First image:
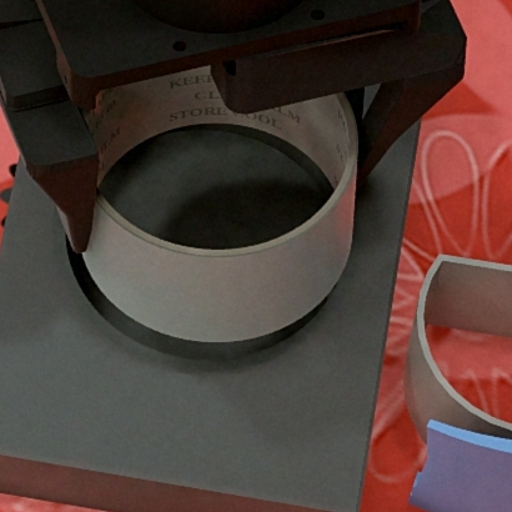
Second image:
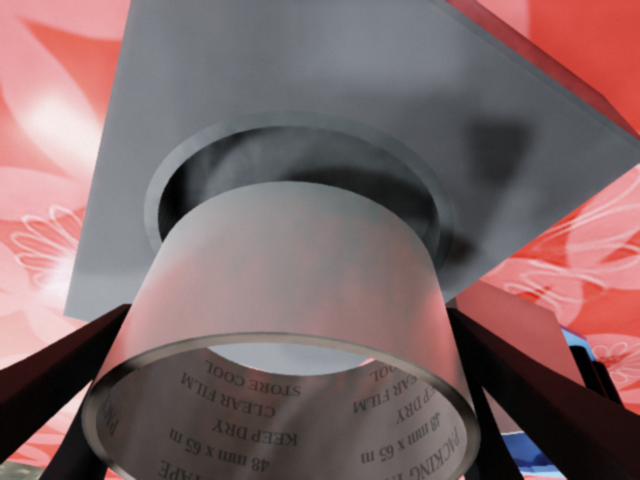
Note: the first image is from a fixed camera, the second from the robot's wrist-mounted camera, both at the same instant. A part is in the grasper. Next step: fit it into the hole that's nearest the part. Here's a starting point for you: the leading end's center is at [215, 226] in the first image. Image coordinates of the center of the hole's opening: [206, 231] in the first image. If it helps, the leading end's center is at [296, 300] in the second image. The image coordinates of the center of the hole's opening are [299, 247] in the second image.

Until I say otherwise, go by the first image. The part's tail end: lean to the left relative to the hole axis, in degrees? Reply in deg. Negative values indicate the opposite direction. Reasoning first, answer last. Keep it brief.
Leading end at [215, 226]
30 mm back along its center line: [216, 169]
If it were straight, that would be at [220, 180]
The difference has a component of 5.2 px to the left
At about 3.39 px/mm, that's 5.2 / 3.39 = 1.5 mm
Its tail end leans asin(1.5 / 30) = 3° that way, so its leading end points to the right
Answer: 3
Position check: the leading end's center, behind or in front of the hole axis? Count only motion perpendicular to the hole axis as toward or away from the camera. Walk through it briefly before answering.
The first image: leading end at [215, 226], hole at [206, 231]
The second image: leading end at [296, 300], hole at [299, 247]
Let g be the gap along the axis, d the offset away from the first image's camera, and s the offset to the right in the first image
s ≈ 2.6 mm
In the first image it looks 1.8 mm out along the axis: 0.45 g + 0.89 d = 1.8
In the second image it looks 16.0 mm out along the axis: 0.74 g - 0.63 d + 0.24 s = 16.0
Solving: g = 15.7 mm, d = -5.9 mm
Answer: in front
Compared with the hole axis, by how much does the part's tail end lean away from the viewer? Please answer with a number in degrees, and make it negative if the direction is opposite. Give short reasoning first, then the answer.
If it were straight, the part would be seen about 27° from end-on
It's seen about 34° from end-on
Its tail end leans 34 - 27 = 7° away from the viewer, so its leading end points toward the viewer
Answer: 7
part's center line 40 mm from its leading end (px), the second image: [284, 432]
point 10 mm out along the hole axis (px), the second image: [297, 272]
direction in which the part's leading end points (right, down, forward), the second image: [0.02, -0.62, 0.78]
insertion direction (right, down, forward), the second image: [0.03, -0.72, 0.69]
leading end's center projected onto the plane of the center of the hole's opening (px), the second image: [299, 261]
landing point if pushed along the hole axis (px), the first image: [213, 250]
